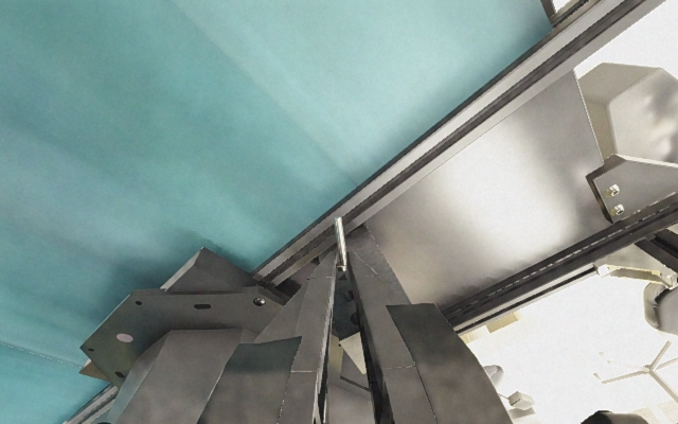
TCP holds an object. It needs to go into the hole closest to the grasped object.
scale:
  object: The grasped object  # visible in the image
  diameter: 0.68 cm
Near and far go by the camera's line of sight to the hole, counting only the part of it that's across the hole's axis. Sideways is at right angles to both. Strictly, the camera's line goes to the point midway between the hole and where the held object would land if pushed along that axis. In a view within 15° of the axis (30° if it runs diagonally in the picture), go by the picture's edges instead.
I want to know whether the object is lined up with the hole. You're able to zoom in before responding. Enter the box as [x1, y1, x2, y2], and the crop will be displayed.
[260, 200, 400, 340]
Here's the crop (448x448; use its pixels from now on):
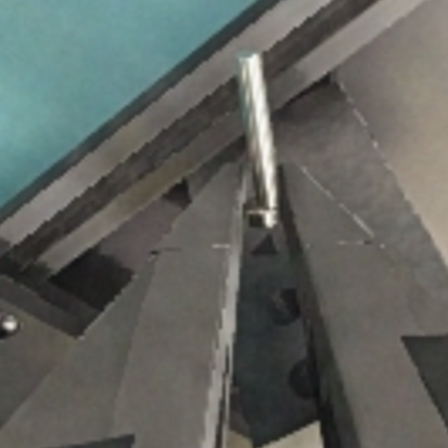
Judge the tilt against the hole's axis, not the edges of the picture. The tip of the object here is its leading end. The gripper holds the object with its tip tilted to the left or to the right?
The tip is tilted to the left.
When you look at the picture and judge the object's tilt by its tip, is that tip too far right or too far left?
The tip is too far left.
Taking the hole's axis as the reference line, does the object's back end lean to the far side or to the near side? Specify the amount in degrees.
Far side, 15.3°
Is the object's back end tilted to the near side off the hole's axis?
No
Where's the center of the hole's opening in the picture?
(285, 307)
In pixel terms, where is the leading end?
(264, 219)
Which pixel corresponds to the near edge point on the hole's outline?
(293, 321)
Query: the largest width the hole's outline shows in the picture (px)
42 px
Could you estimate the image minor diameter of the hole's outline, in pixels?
33 px
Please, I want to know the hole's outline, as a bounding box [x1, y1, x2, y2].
[266, 289, 304, 325]
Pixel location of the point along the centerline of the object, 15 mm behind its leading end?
(251, 133)
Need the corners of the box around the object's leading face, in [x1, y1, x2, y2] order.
[243, 209, 284, 229]
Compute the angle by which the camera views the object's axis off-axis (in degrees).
63.5°
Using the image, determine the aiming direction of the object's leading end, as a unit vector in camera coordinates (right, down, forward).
[0.14, 0.96, 0.25]
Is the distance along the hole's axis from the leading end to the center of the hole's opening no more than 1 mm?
No
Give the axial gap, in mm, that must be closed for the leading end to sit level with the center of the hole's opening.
22 mm
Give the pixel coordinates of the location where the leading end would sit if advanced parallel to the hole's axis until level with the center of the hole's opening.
(308, 297)
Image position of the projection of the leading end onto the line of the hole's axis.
(239, 229)
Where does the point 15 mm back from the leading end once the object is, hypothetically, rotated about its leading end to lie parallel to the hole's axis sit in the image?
(229, 156)
